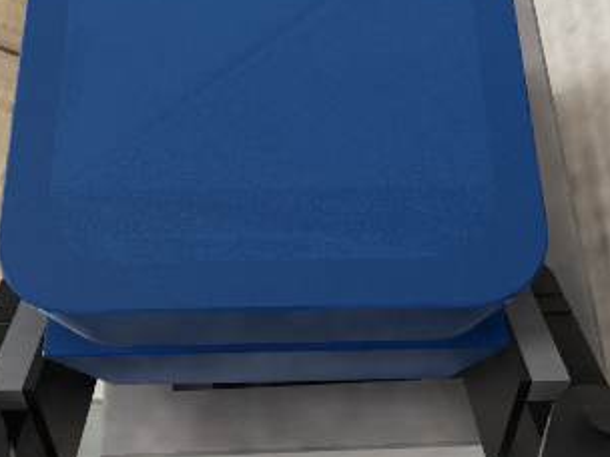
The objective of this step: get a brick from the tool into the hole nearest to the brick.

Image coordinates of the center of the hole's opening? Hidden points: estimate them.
(328, 227)
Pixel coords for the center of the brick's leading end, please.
(278, 222)
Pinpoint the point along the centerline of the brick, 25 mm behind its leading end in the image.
(276, 172)
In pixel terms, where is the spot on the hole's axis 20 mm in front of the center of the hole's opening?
(321, 187)
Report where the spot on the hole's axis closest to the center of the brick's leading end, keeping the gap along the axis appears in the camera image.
(326, 217)
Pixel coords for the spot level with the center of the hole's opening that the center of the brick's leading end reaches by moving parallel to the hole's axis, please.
(282, 232)
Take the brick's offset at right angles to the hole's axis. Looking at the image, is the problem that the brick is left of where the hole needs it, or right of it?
It's left of it.
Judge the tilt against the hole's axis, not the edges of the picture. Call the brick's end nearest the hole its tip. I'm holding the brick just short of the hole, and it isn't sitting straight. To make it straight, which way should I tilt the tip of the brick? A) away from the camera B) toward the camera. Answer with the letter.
B
